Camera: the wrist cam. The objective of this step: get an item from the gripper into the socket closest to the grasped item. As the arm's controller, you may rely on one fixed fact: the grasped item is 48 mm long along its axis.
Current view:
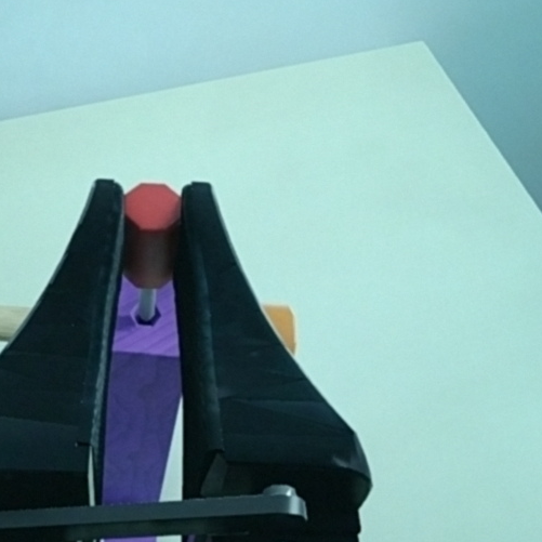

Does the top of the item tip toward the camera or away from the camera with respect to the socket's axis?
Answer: away
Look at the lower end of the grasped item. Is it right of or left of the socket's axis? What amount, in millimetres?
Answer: 0 mm
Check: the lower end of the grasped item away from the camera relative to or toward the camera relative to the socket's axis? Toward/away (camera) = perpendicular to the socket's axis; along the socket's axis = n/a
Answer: toward
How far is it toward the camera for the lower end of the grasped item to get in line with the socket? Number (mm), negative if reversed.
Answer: -2
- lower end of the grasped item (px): [146, 317]
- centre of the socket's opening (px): [145, 314]
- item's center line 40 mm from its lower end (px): [151, 226]
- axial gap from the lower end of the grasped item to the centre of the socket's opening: 2 mm
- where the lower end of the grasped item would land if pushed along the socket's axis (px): [145, 320]
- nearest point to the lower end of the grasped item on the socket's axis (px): [145, 311]
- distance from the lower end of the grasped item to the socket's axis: 2 mm
